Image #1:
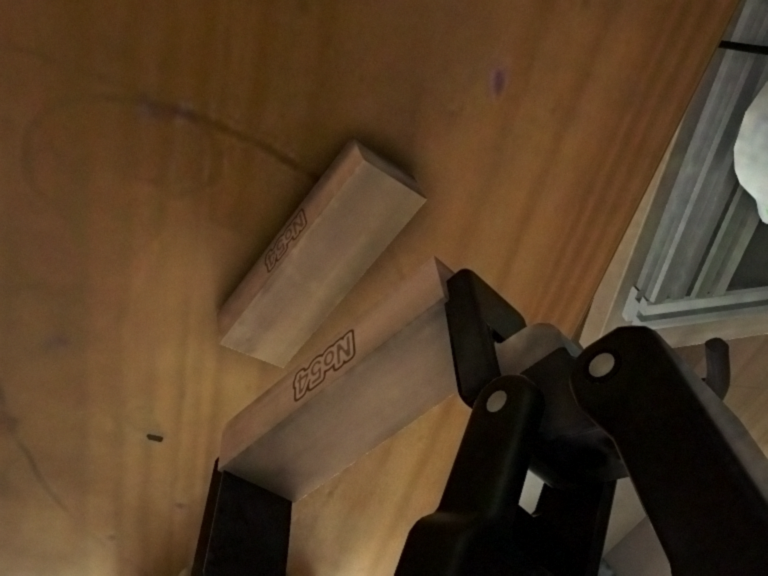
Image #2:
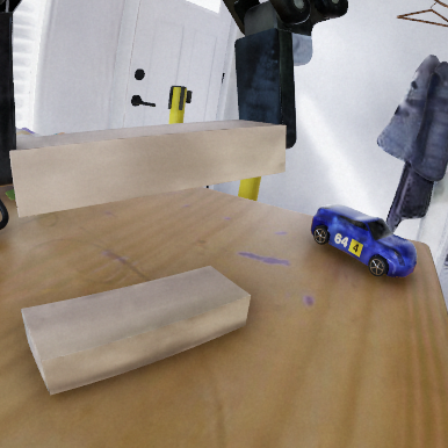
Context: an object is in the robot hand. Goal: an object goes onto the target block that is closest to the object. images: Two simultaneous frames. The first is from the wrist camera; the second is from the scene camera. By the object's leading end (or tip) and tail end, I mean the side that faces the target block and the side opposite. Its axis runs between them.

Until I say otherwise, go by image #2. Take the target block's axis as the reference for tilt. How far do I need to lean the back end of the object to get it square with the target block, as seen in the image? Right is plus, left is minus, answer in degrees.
8°
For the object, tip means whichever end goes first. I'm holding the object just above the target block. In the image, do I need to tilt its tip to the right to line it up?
No
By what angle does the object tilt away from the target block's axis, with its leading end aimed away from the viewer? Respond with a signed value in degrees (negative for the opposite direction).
-3
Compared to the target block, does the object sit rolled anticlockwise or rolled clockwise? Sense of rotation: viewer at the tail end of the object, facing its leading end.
Clockwise
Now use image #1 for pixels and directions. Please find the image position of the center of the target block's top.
(319, 274)
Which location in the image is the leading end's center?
(354, 370)
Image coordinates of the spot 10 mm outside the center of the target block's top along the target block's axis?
(325, 294)
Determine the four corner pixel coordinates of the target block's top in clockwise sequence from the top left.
(363, 157), (429, 199), (283, 369), (216, 344)
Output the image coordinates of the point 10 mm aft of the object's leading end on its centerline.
(356, 400)
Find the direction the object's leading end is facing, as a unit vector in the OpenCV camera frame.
[-0.09, -0.62, 0.78]
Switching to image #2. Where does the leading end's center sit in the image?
(153, 182)
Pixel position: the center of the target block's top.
(141, 305)
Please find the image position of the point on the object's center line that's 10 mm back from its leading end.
(151, 146)
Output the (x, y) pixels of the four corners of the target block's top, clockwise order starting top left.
(19, 307), (210, 264), (252, 295), (40, 362)
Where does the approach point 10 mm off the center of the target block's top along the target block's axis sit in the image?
(142, 280)
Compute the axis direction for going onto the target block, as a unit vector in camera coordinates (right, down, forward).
[-0.16, 0.96, 0.23]
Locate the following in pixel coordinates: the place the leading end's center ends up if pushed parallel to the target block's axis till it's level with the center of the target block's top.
(147, 306)
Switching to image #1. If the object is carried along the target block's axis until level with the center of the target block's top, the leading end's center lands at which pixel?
(325, 272)
